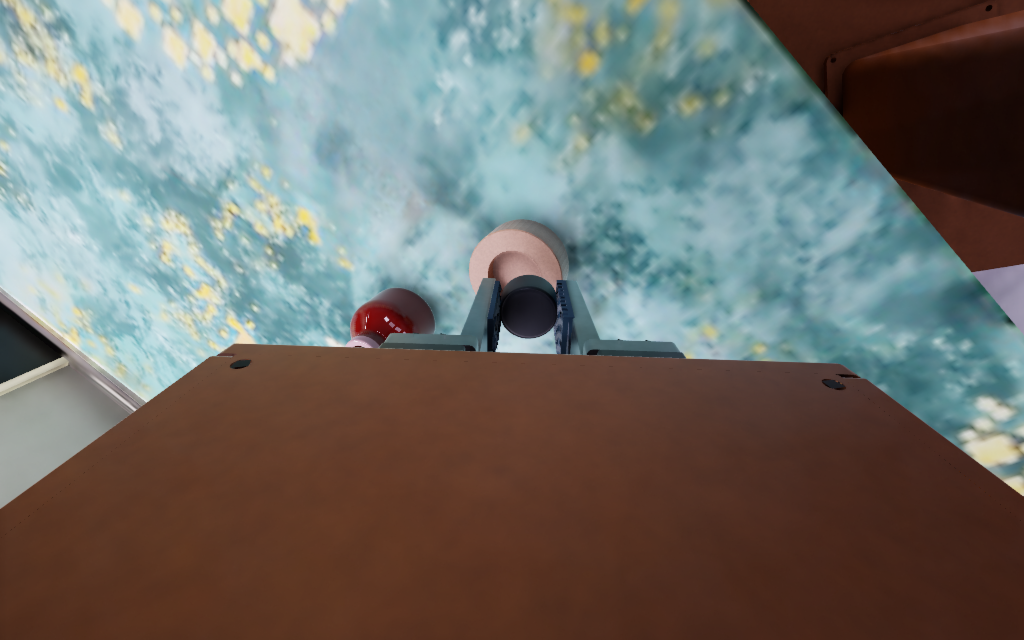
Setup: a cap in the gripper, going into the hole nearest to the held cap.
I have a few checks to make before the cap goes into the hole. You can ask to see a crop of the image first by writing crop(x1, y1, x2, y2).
crop(460, 170, 670, 380)
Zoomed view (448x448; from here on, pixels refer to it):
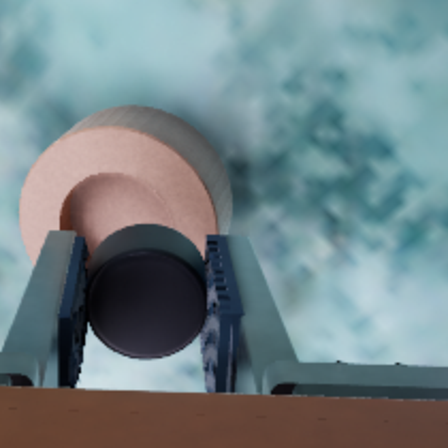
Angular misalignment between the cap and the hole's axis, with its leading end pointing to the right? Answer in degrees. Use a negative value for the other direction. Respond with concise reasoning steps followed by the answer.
Leading end at [146, 278]
10 mm back along its center line: [146, 299]
If it were straight, that would be at [135, 298]
The difference has a component of 11.1 px to the right
At about 4.76 px/mm, that's 11.1 / 4.76 = 2.3 mm
Its back end leans asin(2.3 / 10) = 13° that way, so its leading end points to the left
Final answer: -13
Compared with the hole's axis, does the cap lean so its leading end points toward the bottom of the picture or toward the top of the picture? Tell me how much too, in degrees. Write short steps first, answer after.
Leading end at [146, 278]
10 mm back along its center line: [146, 299]
If it were straight, that would be at [135, 298]
The difference has a component of 0.6 px toward the bottom of the picture
At about 4.38 px/mm, that's 0.6 / 4.38 = 0.1 mm
Its back end leans asin(0.1 / 10) = 1° that way, so its leading end points toward the top of the picture
Final answer: Up, 1°
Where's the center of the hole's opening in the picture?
[115, 229]
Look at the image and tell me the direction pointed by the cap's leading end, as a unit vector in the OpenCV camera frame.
[0.04, -0.47, 0.88]
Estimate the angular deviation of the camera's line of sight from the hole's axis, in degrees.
26°
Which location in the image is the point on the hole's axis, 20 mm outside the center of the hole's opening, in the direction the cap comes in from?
[91, 260]
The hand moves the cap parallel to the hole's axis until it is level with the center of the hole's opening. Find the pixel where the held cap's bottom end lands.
[173, 232]
